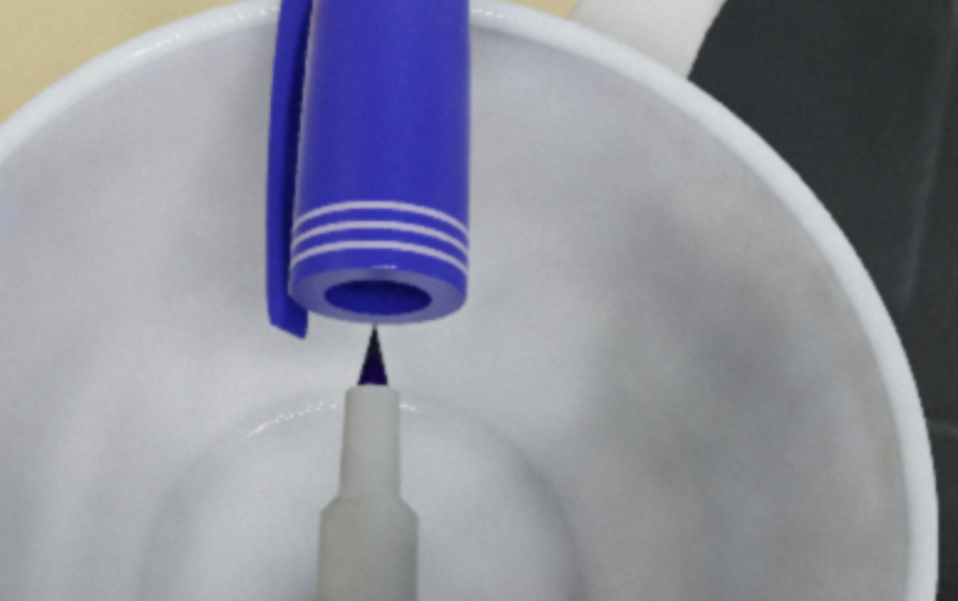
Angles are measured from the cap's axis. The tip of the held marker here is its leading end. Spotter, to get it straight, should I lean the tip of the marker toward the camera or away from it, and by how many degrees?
Toward the camera, 5°

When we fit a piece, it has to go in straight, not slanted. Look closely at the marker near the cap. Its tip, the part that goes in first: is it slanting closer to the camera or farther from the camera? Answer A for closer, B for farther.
B

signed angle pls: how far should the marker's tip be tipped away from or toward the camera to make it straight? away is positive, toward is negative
-5°

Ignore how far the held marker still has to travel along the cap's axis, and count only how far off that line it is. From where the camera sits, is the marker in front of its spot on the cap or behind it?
behind

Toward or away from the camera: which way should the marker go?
Toward the camera

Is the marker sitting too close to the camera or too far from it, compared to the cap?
Too far
